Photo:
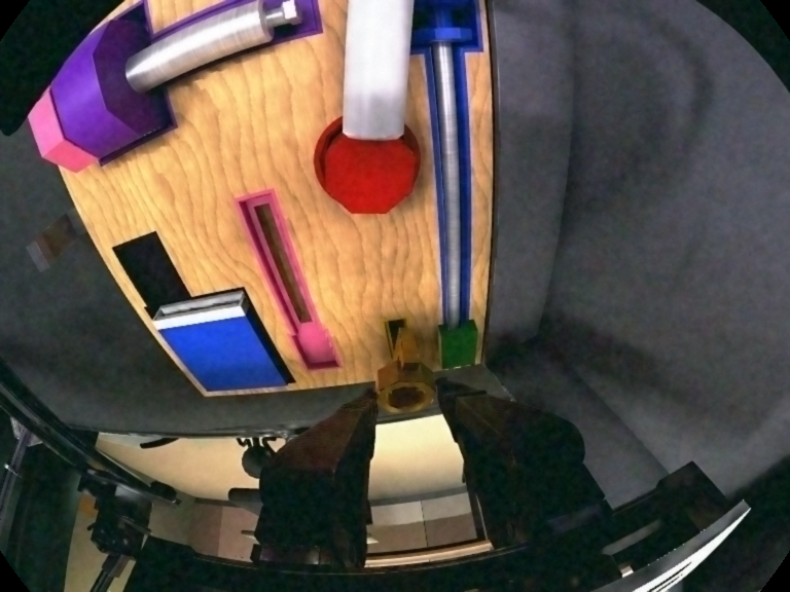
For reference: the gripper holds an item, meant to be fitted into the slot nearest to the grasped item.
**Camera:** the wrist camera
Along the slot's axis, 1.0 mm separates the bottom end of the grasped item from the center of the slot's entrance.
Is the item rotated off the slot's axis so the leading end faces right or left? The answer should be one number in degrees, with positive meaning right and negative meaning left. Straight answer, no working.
+0.8
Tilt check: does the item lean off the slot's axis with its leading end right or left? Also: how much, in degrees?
right, 0.8 deg
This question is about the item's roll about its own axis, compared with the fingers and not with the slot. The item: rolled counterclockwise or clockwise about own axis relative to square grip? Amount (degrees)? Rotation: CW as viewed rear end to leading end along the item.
clockwise, 12.4 deg
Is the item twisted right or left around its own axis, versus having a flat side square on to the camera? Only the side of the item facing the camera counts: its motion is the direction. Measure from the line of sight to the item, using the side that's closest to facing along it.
right
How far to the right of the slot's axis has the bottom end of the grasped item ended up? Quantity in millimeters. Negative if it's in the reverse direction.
+0.1
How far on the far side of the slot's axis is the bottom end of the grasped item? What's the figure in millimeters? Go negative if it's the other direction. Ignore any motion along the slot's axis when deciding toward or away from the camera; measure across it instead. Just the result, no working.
+2.7
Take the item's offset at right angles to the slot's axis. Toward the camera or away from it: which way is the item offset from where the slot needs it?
Away
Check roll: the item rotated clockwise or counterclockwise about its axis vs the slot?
clockwise
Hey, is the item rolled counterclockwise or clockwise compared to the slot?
clockwise
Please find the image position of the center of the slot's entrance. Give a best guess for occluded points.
(399, 347)
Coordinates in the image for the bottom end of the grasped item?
(400, 352)
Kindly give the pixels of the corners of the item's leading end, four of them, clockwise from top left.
(399, 326), (413, 327), (401, 373), (389, 373)
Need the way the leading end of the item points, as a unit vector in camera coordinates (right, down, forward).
[-0.08, -0.63, 0.78]
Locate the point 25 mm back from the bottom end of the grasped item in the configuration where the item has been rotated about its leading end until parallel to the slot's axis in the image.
(406, 393)
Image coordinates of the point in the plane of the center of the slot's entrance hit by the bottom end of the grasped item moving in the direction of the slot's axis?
(400, 350)
